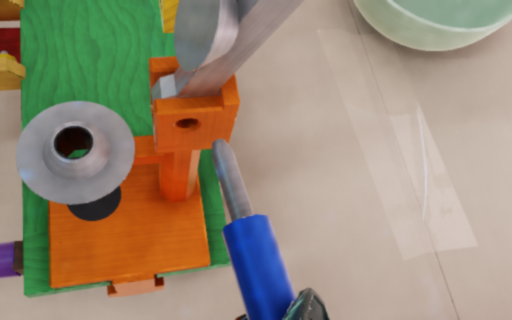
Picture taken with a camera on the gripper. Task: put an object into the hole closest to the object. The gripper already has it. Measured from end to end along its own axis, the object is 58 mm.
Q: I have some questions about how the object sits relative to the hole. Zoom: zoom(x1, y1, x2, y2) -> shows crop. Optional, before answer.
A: zoom(90, 80, 290, 280)
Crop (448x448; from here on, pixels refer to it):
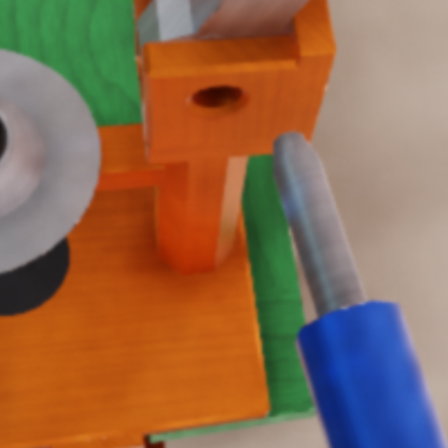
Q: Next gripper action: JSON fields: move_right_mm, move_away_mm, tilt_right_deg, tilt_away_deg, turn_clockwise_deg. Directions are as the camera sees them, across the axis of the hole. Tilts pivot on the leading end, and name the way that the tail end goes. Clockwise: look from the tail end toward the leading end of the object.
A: {"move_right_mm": -7.8, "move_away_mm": 2.7, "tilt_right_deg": -7, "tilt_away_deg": 2, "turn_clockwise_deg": 0}
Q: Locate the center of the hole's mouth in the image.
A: (217, 100)
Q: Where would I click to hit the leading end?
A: (287, 137)
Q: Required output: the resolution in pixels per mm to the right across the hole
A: 7.9
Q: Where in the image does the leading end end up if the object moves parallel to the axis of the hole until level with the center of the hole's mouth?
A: (277, 81)
